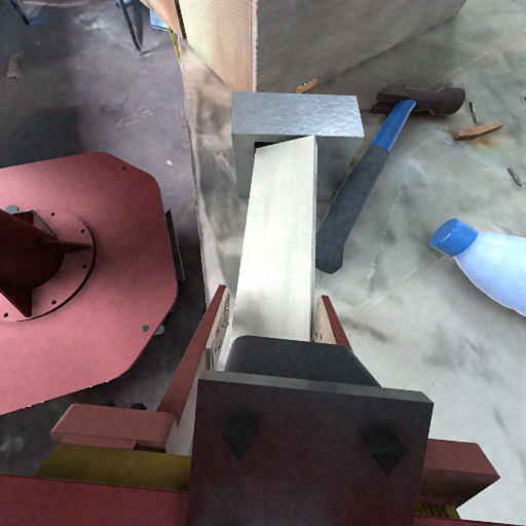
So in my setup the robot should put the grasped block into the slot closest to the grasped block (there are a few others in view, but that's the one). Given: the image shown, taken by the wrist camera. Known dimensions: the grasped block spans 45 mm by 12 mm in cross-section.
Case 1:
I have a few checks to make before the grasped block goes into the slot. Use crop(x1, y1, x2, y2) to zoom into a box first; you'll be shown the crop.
crop(160, 110, 480, 430)
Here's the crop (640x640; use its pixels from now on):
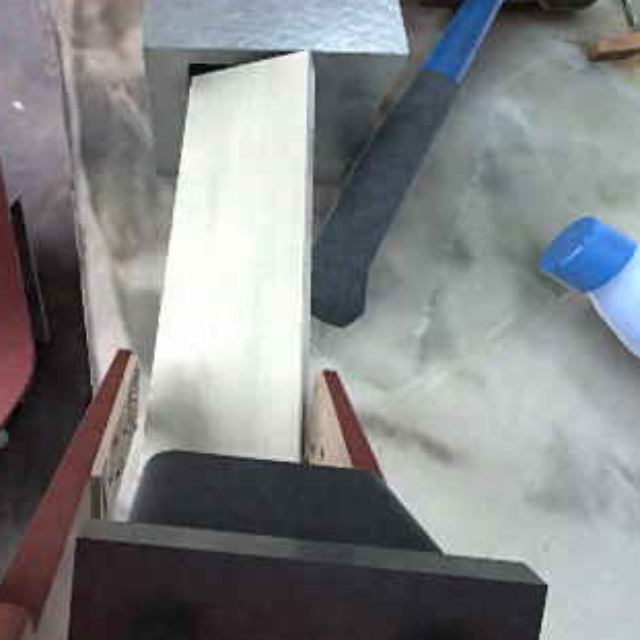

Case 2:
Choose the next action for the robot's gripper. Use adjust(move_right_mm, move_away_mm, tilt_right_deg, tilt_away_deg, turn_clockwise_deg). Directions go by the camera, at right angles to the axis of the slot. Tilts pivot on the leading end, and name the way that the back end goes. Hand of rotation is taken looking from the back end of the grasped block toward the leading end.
adjust(-1.1, 5.1, 6, 1, 23)

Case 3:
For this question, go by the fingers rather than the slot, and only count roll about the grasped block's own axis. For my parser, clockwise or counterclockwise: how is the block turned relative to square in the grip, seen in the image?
counterclockwise

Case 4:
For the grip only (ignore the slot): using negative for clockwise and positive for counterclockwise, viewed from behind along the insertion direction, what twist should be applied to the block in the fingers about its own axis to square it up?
-23°
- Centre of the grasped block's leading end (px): (252, 75)
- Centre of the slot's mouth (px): (249, 81)
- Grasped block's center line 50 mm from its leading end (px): (243, 188)
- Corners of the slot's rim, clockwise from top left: (187, 63), (316, 66), (305, 97), (187, 94)
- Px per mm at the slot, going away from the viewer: 2.0
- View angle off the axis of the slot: 45°
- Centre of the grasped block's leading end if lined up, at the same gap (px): (249, 86)
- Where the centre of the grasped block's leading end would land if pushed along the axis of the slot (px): (251, 70)
